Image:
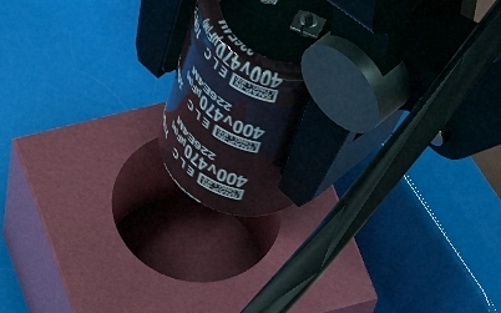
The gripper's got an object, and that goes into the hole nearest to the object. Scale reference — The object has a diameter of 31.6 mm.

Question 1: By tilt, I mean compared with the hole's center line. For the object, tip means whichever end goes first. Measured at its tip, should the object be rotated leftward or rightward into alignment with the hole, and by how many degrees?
Rightward, 3°
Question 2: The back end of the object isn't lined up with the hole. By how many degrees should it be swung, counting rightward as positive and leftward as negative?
-3°
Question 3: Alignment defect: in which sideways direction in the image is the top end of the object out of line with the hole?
Right
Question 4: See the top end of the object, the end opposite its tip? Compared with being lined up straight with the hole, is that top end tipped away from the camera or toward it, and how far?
Away from the camera, 5 degrees.
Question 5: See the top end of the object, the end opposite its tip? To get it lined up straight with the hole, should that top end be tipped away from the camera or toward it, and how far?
Toward the camera, 5 degrees.
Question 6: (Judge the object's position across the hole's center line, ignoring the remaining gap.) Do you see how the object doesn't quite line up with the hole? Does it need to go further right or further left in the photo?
It needs to go further left.
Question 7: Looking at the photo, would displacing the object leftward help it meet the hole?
Yes
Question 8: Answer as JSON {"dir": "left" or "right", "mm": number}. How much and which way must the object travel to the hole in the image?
{"dir": "left", "mm": 5}
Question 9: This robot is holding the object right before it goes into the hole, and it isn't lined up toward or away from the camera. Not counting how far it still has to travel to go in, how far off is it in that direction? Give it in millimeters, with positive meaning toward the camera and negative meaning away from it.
-12 mm
